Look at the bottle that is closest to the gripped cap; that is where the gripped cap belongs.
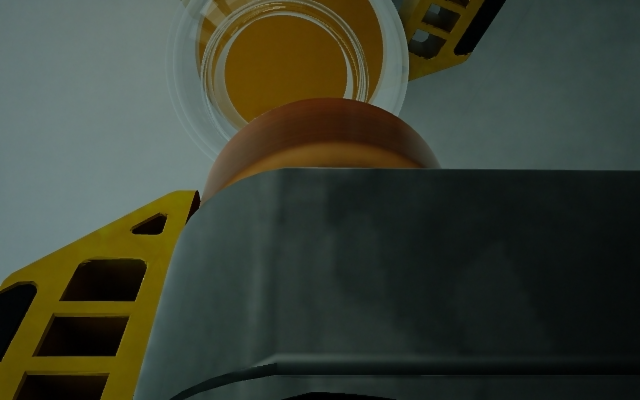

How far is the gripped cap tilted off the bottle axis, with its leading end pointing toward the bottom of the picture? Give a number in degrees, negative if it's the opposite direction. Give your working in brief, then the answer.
Leading end at [325, 212]
10 mm back along its center line: [328, 236]
If it were straight, that would be at [327, 228]
The difference has a component of 7.8 px toward the bottom of the picture
At about 4.99 px/mm, that's 7.8 / 4.99 = 1.6 mm
Its tail end leans asin(1.6 / 10) = 9° that way, so its leading end points toward the top of the picture
Answer: -9
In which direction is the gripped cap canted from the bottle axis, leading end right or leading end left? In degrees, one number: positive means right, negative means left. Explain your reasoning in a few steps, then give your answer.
Leading end at [325, 212]
10 mm back along its center line: [328, 236]
If it were straight, that would be at [327, 228]
The difference has a component of 1.1 px right
At about 5.29 px/mm, that's 1.1 / 5.29 = 0.2 mm
Its tail end leans asin(0.2 / 10) = 1° that way, so its leading end points left
Answer: -1
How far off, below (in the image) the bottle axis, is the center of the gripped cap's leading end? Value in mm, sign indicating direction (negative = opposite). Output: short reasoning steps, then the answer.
Leading end at [325, 212], bottle at [283, 87]
Gap along the axis ≈ 15.5 mm
Pushed straight on, it lands at [323, 191]
Its miss has a component of 104.1 px toward the bottom of the picture
Scale that way ≈ 4.47 px/mm
Offset = 104.1 / 4.47 = 23.3 mm
Answer: 23.3
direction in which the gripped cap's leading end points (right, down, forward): [-0.04, -0.44, 0.90]
